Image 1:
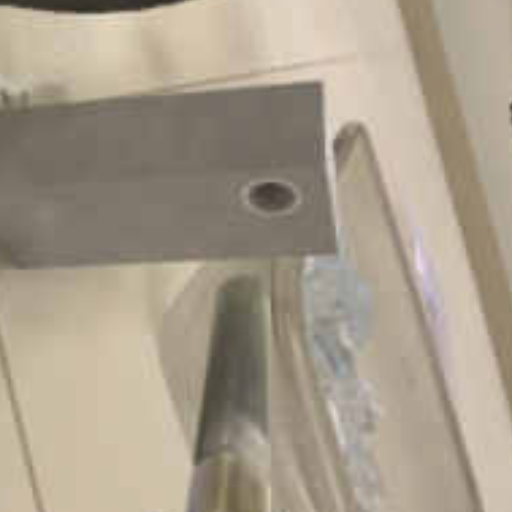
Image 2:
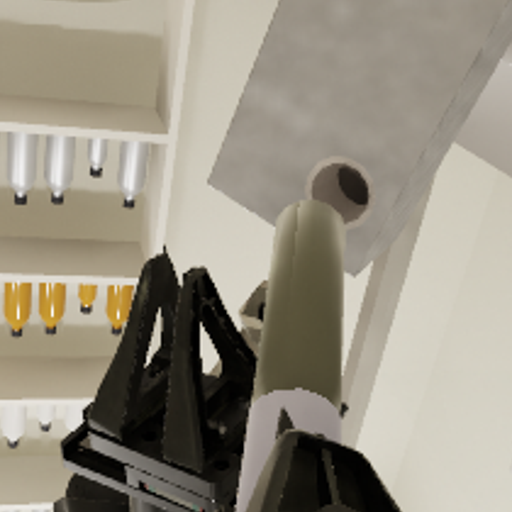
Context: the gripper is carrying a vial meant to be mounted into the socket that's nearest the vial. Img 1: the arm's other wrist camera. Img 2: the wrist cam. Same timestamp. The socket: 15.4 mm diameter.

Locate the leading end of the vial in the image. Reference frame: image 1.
x=243, y=297
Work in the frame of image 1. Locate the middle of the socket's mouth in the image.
x=271, y=197
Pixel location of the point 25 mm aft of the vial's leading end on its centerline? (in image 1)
x=238, y=364
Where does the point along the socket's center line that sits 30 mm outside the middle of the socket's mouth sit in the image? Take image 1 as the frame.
x=268, y=287
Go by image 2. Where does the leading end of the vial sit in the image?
x=310, y=227
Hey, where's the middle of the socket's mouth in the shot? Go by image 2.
x=339, y=193
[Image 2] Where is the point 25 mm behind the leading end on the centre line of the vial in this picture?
x=304, y=301
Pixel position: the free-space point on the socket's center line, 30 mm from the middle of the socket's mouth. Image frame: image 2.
x=288, y=227
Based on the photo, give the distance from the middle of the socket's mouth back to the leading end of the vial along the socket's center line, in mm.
35
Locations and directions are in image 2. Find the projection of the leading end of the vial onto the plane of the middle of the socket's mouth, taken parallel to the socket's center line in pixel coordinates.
x=368, y=186
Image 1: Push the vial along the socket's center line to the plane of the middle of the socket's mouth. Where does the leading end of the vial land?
x=250, y=187
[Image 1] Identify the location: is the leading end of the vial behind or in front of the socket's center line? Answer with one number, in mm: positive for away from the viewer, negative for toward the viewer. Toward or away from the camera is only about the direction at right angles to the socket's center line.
-4
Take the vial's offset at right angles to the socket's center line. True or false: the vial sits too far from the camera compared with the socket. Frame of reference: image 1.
False
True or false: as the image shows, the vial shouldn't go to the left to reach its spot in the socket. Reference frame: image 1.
True
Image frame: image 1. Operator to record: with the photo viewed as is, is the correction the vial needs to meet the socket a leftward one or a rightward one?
Rightward
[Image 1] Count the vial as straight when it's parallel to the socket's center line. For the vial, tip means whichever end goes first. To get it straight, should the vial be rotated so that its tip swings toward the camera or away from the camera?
Toward the camera
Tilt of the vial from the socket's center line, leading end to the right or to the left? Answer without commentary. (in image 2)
Left
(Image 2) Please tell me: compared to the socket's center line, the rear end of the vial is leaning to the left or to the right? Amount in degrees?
21.0 degrees right
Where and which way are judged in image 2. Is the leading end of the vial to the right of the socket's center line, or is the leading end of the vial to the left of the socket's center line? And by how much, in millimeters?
7 mm right
